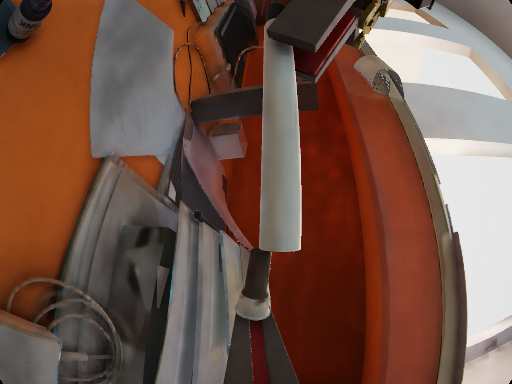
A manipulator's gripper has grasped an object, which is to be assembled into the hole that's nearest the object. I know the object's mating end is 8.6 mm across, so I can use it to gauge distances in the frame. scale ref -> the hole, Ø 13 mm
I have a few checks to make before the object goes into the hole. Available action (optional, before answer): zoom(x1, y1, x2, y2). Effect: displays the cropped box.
zoom(190, 210, 330, 350)
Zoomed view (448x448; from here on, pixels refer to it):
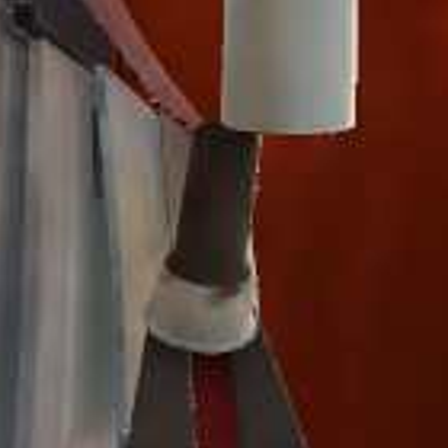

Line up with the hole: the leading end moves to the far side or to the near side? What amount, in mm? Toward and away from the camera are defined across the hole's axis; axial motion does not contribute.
Unclear from this view: probably between 11.0 mm to the near side and 0.0 mm. I'd look again from closer, or from another side.

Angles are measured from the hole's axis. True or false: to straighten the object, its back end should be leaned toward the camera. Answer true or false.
true

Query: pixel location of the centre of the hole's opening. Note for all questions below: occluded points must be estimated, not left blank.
(288, 124)

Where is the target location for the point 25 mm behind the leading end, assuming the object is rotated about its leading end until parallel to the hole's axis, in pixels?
(224, 320)

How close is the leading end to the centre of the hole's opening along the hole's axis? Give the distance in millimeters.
1.3 mm

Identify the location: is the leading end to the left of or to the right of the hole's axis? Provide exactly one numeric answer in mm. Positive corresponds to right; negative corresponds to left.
-7.0

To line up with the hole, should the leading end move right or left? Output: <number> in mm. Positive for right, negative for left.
7.0

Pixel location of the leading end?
(228, 129)

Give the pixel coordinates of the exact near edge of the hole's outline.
(290, 132)

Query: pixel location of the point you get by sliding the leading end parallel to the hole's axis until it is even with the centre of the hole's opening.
(228, 118)

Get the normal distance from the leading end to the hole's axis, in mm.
8.4 mm
